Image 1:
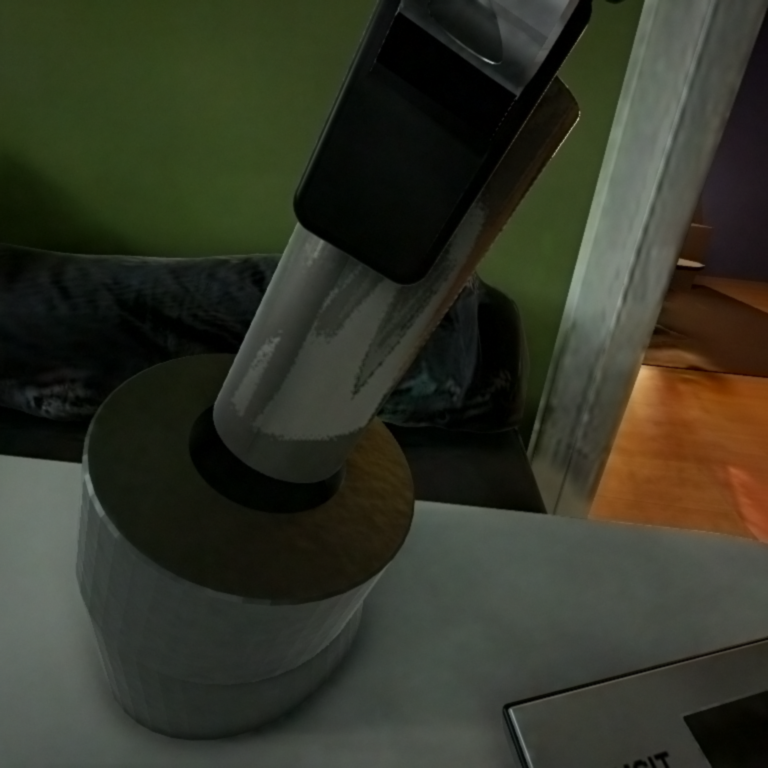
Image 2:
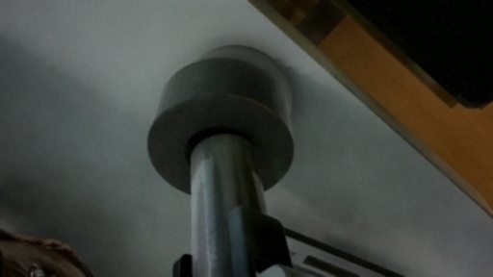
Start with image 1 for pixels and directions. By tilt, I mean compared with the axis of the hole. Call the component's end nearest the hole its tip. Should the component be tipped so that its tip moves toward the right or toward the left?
Its tip should move toward the right.

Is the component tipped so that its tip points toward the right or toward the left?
Its tip points toward the left.

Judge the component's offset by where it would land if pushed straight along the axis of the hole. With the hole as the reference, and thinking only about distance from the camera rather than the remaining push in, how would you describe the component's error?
Further from the camera than the target

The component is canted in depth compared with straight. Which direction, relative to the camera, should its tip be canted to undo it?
Away from the camera

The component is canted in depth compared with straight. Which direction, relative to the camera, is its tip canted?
Toward the camera

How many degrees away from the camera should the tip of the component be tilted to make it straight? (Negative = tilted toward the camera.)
4°
